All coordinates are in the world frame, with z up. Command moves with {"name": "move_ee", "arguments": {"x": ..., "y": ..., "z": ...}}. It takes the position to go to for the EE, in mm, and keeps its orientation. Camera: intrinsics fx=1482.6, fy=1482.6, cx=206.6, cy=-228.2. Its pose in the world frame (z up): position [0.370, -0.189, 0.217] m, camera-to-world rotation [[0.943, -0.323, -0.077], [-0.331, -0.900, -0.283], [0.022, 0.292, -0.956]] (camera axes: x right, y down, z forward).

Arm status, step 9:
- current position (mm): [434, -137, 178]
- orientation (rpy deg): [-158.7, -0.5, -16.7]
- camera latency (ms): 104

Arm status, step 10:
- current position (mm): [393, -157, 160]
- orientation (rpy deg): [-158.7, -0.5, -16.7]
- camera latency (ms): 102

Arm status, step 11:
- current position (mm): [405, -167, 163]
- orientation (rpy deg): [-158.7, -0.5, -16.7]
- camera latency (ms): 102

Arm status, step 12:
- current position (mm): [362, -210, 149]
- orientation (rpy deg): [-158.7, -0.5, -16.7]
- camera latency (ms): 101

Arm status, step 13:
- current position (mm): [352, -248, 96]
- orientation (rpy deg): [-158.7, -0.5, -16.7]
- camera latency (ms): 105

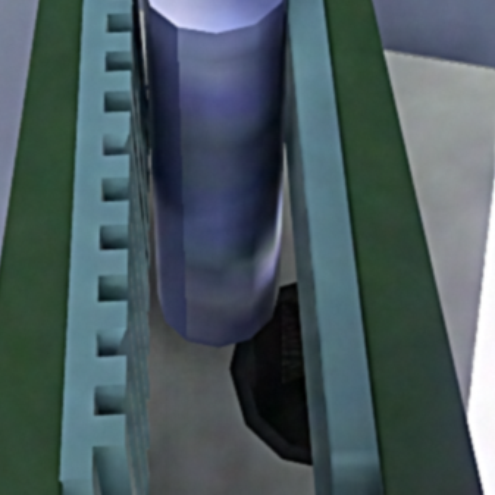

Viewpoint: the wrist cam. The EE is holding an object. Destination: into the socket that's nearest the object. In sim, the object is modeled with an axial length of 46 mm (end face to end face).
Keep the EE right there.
{"name": "move_ee", "arguments": {"x": 352, "y": -248, "z": 96}}
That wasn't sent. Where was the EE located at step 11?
[405, -167, 163]
